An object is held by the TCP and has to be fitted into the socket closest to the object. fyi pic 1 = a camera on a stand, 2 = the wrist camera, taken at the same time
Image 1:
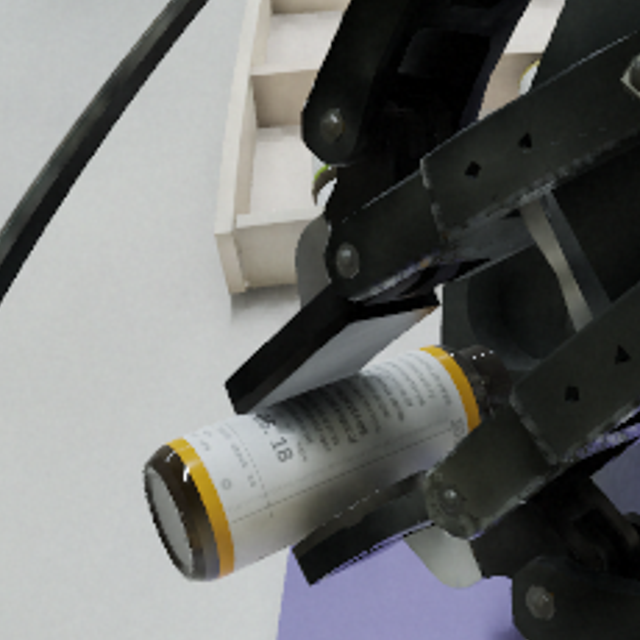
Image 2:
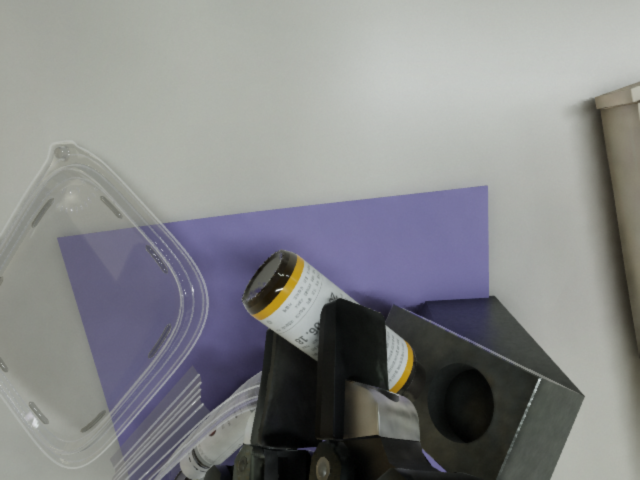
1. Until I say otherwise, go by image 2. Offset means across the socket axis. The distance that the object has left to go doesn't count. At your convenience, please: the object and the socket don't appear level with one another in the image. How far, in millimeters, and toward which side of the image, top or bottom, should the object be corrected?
Toward the bottom, 1.0 mm

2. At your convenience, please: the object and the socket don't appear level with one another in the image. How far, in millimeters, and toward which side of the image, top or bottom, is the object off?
Toward the top, 1.0 mm

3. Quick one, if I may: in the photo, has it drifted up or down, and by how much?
Up, 1.0 mm

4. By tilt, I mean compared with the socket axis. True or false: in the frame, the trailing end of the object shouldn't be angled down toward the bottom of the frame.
False

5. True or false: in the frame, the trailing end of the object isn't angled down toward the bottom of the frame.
True

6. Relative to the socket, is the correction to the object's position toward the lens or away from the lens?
Toward the lens

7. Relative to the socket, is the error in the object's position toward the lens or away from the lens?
Away from the lens

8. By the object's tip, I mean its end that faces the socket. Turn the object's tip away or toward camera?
away
